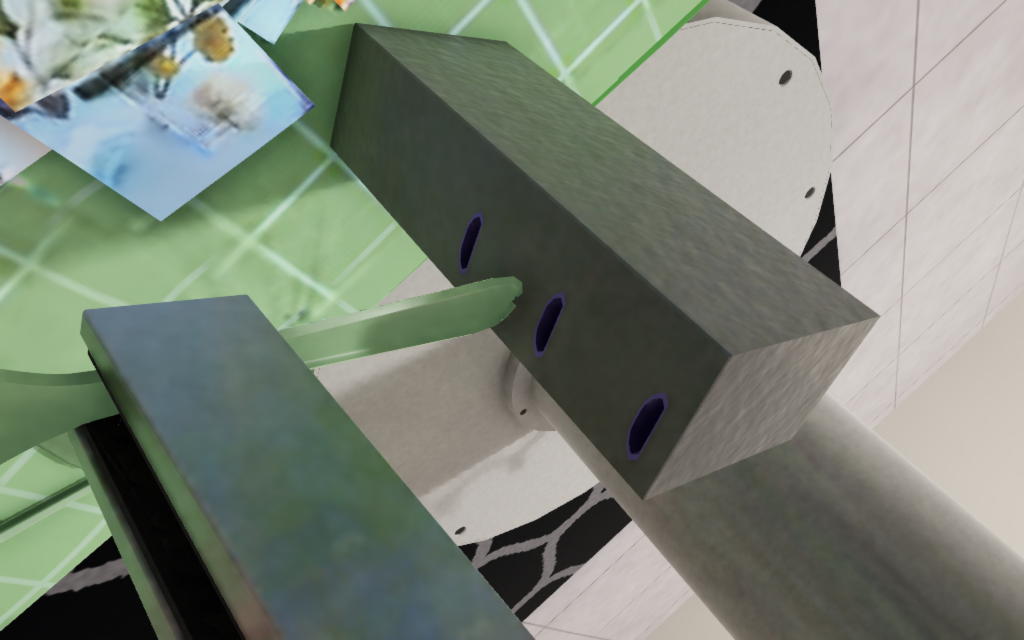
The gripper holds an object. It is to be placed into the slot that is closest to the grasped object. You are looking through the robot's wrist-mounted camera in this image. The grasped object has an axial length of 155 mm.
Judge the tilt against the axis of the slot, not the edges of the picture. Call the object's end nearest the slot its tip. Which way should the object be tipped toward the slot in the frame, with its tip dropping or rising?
dropping
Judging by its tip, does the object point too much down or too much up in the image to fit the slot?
up
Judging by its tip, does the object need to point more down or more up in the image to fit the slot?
down
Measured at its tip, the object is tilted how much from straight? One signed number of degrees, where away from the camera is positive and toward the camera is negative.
+11°
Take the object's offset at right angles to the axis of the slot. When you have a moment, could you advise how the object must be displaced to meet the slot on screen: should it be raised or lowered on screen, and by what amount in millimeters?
Lowered, 7 mm
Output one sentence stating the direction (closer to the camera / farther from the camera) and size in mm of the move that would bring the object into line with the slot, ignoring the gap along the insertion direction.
Move it 1 mm farther from the camera.
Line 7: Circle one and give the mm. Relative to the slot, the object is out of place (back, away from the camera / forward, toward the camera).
Forward, toward the camera, 1 mm
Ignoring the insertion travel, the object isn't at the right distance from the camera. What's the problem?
It's too close to the camera.
